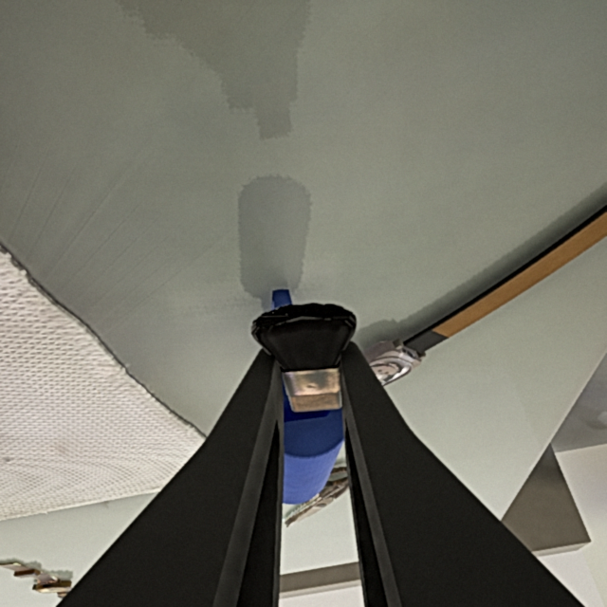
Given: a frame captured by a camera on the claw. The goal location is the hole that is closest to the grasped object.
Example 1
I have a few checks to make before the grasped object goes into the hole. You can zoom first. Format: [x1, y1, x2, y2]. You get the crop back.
[220, 280, 490, 550]
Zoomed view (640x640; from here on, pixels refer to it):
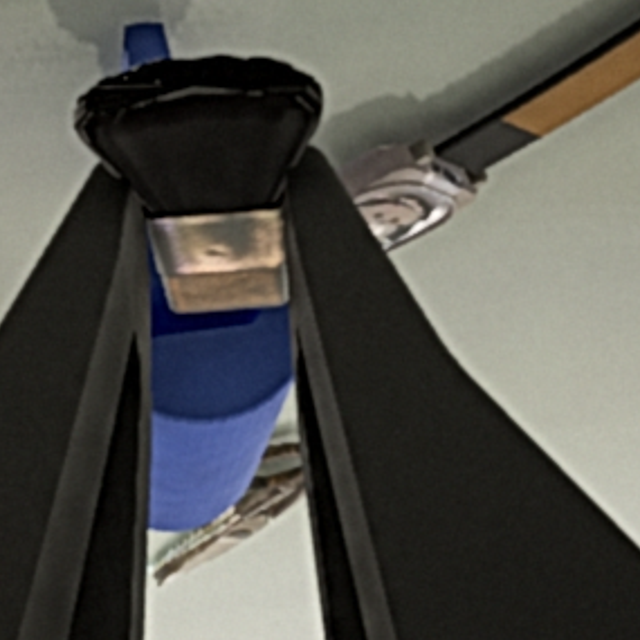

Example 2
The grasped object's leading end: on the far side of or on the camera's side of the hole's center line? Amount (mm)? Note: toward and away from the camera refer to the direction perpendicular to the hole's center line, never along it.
8.6 mm to the camera's side

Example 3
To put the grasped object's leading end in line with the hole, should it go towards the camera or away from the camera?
away

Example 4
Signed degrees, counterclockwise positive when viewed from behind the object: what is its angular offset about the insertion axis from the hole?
-8

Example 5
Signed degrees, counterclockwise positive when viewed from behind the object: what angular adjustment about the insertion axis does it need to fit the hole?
+8

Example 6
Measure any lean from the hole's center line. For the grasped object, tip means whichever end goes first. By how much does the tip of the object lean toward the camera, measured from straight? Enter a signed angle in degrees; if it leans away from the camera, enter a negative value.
-4°

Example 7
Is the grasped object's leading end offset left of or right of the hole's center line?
right

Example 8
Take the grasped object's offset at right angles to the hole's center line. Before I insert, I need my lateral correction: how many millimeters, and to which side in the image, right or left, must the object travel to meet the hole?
3.2 mm, left

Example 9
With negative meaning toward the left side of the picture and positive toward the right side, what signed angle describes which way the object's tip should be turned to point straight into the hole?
-10°

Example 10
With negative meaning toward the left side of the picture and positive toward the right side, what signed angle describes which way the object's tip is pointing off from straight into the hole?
+10°

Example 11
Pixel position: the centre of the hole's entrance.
[196, 306]

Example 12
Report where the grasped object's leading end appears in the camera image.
[229, 297]

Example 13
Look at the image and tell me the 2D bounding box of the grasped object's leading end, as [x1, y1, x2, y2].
[170, 278, 288, 315]

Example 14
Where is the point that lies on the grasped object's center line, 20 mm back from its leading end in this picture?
[214, 205]

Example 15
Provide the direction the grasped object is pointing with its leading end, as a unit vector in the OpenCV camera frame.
[0.09, 0.57, 0.82]

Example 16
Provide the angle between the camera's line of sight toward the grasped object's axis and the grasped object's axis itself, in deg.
24

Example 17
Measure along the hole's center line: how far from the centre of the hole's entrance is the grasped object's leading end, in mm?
22.6 mm

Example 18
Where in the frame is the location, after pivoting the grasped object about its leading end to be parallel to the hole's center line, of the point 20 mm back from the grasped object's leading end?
[255, 201]

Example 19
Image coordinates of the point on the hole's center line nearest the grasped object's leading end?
[216, 217]

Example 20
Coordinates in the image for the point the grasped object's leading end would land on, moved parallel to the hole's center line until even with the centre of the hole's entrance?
[207, 378]

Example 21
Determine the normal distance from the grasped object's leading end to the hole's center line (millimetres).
9.2
